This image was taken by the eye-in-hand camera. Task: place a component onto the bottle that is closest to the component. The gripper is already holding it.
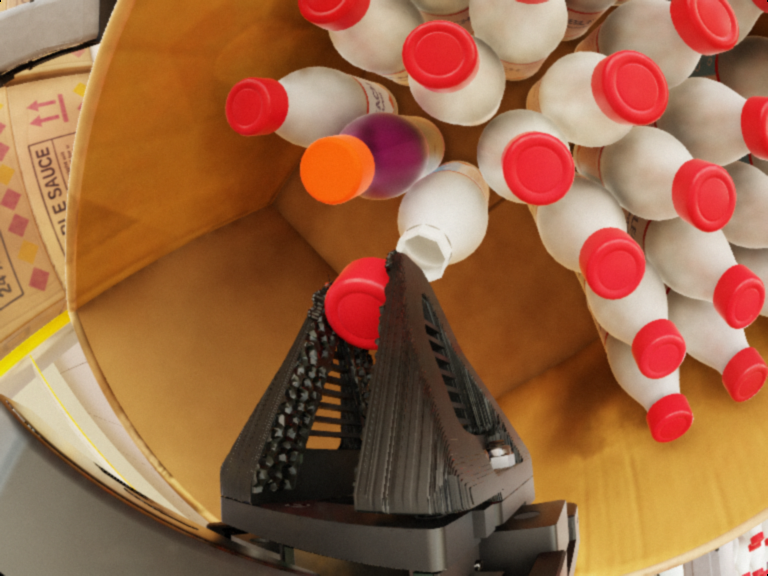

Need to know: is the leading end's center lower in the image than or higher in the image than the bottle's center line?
Lower
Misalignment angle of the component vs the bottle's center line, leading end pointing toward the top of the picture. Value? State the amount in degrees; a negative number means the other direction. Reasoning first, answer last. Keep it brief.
Leading end at [376, 295]
10 mm back along its center line: [367, 310]
If it were straight, that would be at [366, 309]
The difference has a component of 1.1 px toward the bottom of the picture
At about 2.57 px/mm, that's 1.1 / 2.57 = 0.4 mm
Its tail end leans asin(0.4 / 10) = 2° that way, so its leading end points toward the top of the picture
Answer: 2
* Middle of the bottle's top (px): [420, 258]
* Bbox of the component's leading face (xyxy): [338, 257, 417, 328]
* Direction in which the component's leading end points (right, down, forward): [0.28, -0.49, 0.83]
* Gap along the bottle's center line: 30.1 mm
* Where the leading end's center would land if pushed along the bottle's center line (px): [399, 262]
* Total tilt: 3°
